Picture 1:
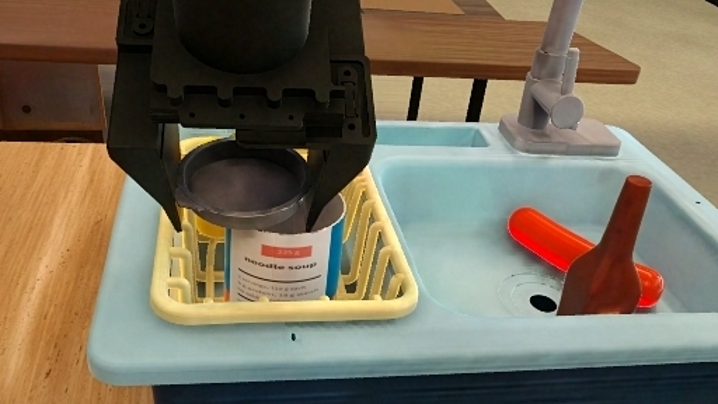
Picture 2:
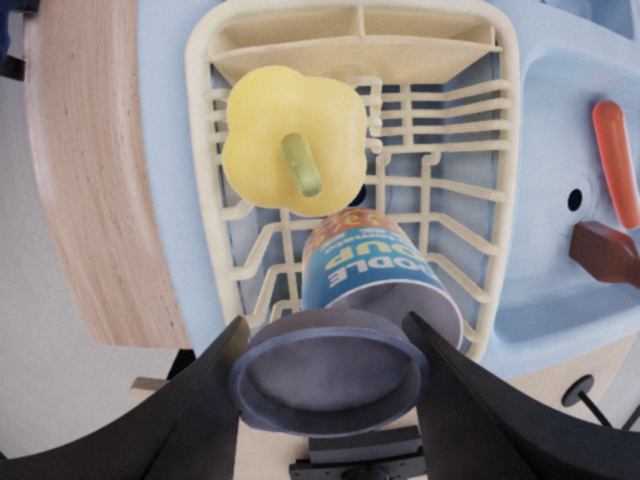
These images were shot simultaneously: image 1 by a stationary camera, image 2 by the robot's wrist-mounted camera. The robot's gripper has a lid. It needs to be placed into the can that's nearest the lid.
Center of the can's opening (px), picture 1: x=286, y=202
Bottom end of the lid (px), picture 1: x=244, y=191
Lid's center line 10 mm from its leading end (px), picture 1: x=245, y=175
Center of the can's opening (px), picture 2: x=385, y=351
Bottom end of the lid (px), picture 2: x=328, y=369
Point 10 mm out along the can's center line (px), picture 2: x=391, y=370
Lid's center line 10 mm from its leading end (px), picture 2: x=329, y=392
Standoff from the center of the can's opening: 6.2 mm
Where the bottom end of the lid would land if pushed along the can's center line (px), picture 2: x=327, y=357
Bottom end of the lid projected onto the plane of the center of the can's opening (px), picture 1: x=244, y=202
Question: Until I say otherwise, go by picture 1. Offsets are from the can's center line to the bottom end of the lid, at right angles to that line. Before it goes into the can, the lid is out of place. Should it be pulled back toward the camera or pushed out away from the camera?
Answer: Pushed out
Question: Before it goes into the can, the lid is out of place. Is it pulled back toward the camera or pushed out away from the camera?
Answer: Pulled back
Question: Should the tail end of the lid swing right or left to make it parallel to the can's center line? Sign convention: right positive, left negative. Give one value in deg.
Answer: 0.7
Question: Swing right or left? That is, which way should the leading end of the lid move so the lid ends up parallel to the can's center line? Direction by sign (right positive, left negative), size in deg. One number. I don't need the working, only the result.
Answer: -0.7
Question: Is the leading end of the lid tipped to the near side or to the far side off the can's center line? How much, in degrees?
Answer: 7.9° to the far side
